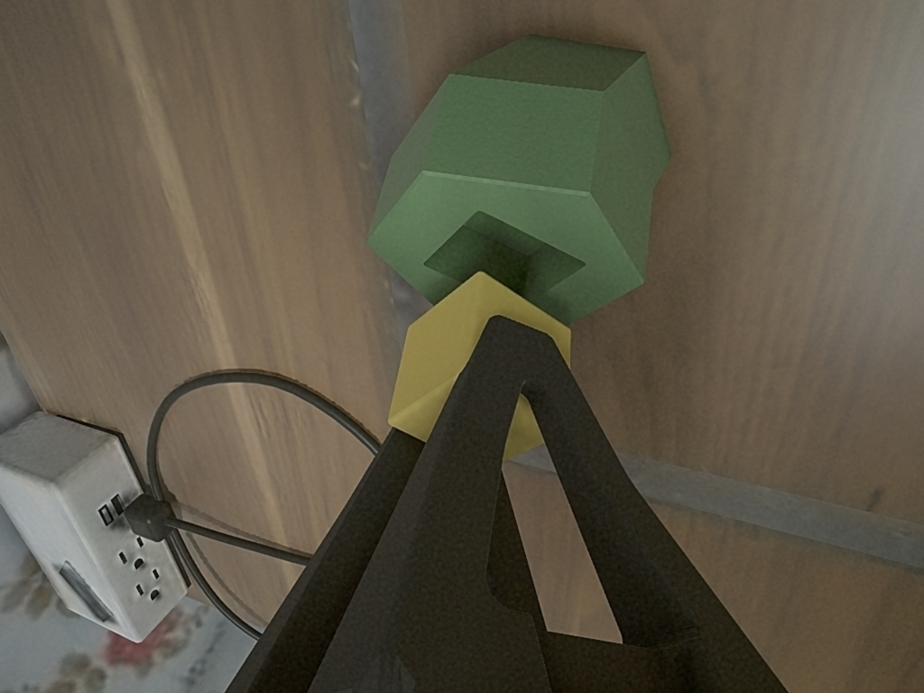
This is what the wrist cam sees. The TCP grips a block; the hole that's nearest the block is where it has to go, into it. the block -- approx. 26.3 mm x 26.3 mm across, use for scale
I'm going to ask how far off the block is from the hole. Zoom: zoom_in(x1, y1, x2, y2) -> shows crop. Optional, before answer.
zoom_in(390, 170, 670, 450)
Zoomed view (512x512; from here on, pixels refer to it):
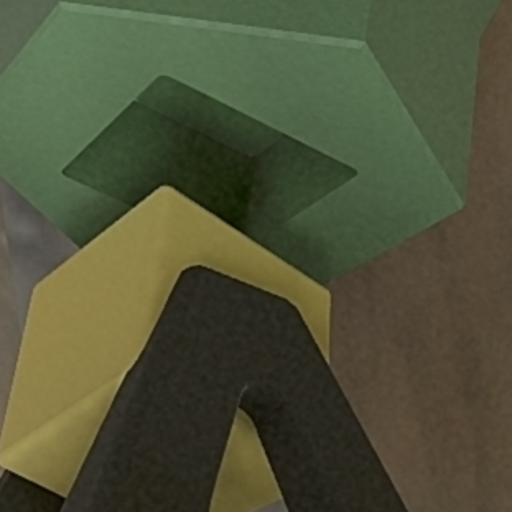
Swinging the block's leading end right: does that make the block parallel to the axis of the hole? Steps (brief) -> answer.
Leading end at (179, 287)
10 mm back along its center line: (171, 352)
If it were straight, that would be at (165, 361)
The difference has a component of 4.7 px right
At about 8.49 px/mm, that's 4.7 / 8.49 = 0.6 mm
Its rear end leans asin(0.6 / 10) = 3° that way, so its leading end points left
So: Yes
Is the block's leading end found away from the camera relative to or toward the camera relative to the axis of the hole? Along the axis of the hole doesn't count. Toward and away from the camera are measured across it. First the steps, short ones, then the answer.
Leading end at (179, 287), hole at (203, 172)
Gap along the axis ≈ 14.2 mm
Pushed straight in, it lands at (199, 189)
Its miss has a component of 17.7 px away from the camera
Scale that way ≈ 4.3 px/mm
Offset = 17.7 / 4.3 = 4.1 mm
So: Away
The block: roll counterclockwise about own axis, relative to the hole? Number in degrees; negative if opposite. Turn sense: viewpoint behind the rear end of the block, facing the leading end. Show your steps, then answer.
Across its leading end, its midline runs from (94, 234) to (258, 336)
Matched to the hole, that would run from (85, 243) to (268, 329)
So it's rolled about 8° clockwise
So: -8
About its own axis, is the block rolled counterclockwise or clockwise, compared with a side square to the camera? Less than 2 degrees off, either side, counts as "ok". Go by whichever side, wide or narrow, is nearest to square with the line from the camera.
Clockwise
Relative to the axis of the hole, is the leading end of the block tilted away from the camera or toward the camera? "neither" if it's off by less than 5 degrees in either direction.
Away
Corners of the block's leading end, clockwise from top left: (31, 284), (165, 178), (334, 290), (191, 377)
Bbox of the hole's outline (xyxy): [58, 72, 361, 253]
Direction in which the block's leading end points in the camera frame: [0.12, -0.78, 0.61]
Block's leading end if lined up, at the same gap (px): (183, 272)
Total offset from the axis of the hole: 4.1 mm
